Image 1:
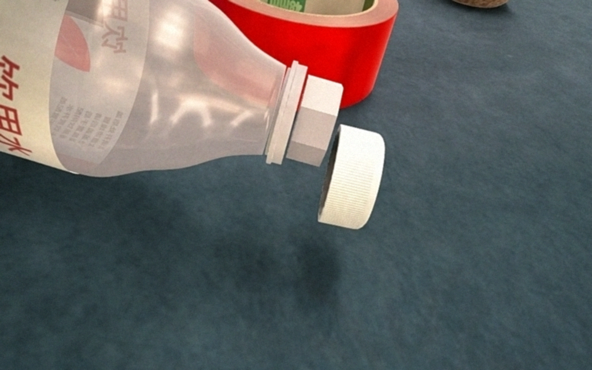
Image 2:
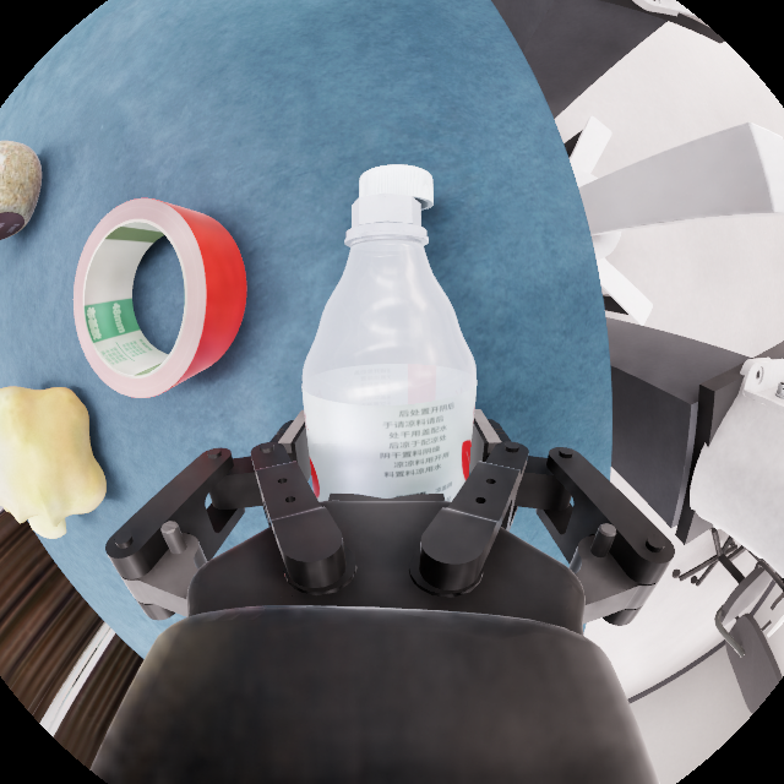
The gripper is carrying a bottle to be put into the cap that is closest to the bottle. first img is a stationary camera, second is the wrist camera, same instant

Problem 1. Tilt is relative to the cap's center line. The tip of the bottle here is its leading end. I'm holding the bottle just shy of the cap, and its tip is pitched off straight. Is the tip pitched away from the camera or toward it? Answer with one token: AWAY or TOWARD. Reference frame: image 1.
AWAY

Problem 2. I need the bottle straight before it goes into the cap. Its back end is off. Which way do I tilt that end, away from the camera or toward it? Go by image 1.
Away from the camera.

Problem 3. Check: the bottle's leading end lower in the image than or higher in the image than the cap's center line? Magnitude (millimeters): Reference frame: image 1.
higher, 14.7 mm

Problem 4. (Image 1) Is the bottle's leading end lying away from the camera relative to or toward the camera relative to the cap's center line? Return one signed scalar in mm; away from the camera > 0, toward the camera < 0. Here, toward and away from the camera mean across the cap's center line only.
-5.3

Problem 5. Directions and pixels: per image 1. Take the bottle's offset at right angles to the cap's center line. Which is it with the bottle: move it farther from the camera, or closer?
Move it farther from the camera, 5.3 mm.
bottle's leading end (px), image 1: [330, 125]
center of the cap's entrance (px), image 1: [329, 173]
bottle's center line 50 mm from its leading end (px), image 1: [171, 81]
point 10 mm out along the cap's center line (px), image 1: [298, 166]
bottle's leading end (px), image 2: [386, 203]
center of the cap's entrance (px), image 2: [396, 204]
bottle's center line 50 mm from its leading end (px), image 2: [388, 329]
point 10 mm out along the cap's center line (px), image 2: [396, 226]
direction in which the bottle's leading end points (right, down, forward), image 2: [-0.02, -0.97, -0.26]
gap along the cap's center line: 3.1 mm
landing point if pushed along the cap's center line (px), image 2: [385, 196]
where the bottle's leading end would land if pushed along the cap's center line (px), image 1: [340, 127]
